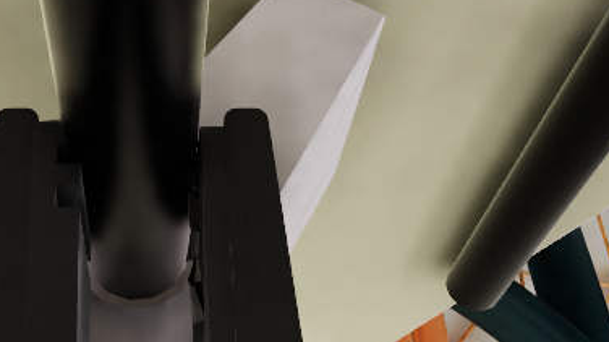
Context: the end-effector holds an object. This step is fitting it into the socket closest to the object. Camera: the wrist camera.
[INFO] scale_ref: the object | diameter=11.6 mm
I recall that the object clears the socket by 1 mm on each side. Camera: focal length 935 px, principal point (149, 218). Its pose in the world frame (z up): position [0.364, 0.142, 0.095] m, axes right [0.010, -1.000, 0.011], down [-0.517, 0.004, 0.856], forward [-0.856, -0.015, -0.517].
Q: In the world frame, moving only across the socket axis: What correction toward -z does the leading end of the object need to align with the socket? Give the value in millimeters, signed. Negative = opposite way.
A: 0.1
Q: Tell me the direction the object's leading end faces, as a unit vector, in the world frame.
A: [-0.99, -0.02, -0.11]
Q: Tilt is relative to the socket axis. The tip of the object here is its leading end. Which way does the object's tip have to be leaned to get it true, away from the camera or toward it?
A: Toward
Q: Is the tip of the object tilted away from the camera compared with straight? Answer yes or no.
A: yes
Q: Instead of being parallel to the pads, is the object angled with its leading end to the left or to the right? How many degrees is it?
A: 0 degrees
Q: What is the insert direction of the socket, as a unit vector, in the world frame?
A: [-1.00, 0.00, 0.00]
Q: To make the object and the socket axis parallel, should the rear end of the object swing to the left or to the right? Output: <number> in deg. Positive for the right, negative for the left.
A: 1
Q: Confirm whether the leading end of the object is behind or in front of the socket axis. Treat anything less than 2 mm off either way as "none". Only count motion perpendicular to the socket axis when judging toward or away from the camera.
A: none
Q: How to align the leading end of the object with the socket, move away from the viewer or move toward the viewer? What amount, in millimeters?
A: 0.1 mm away
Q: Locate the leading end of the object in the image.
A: (136, 251)
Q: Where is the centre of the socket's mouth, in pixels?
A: (136, 253)
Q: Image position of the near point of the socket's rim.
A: (136, 309)
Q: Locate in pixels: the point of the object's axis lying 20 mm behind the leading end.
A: (132, 165)
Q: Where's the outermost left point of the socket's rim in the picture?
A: (75, 254)
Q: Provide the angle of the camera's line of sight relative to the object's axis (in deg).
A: 23
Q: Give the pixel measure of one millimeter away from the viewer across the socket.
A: 7.8
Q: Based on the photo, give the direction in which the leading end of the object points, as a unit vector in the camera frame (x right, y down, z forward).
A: [0.01, 0.42, 0.91]
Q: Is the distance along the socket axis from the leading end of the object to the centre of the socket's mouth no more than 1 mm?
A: yes
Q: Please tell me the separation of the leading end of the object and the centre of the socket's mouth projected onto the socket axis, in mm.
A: 0.9
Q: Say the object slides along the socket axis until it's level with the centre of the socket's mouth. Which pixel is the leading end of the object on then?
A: (136, 255)
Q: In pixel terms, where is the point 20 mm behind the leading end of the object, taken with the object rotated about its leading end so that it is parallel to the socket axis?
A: (136, 145)
